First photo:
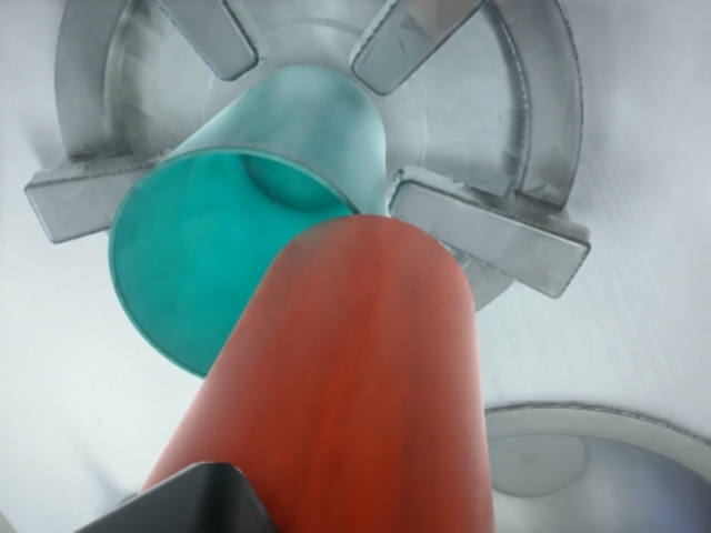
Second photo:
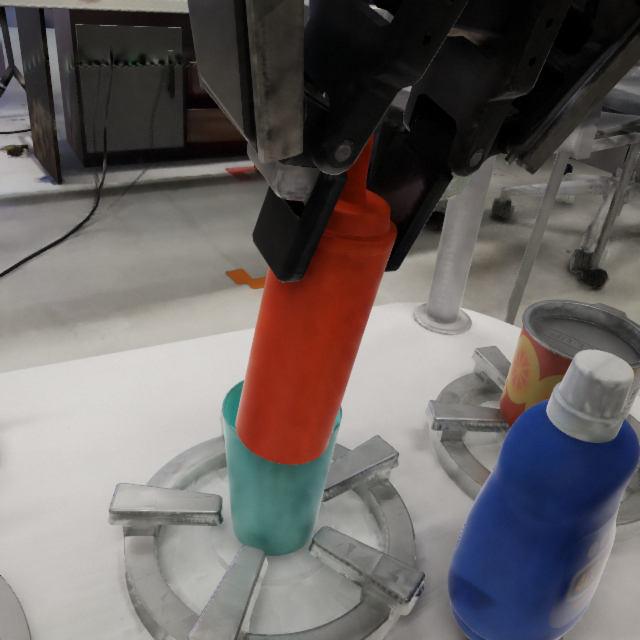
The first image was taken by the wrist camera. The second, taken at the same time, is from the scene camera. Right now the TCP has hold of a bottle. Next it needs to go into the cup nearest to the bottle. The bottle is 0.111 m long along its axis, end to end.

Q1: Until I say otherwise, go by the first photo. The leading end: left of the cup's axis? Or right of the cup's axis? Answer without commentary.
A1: right
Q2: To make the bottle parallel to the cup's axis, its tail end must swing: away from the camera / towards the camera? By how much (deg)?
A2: 8 deg away
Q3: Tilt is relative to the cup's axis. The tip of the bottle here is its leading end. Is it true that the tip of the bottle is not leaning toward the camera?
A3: Yes
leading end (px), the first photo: (365, 317)
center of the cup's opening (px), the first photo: (244, 281)
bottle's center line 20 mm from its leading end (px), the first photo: (352, 381)
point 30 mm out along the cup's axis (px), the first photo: (191, 395)
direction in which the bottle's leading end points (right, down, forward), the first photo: [0.10, -0.37, 0.92]
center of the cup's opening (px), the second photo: (282, 407)
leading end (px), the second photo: (282, 430)
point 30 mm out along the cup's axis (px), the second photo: (287, 344)
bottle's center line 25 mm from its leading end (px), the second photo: (297, 376)
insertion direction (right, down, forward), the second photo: [-0.09, 0.85, 0.51]
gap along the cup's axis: 6 mm
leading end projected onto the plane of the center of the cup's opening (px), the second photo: (281, 443)
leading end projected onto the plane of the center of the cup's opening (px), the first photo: (369, 295)
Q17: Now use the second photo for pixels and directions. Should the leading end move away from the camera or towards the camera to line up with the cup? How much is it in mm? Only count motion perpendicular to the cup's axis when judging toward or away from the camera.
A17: 21 mm away
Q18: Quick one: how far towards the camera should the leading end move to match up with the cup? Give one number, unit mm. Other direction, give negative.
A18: -21
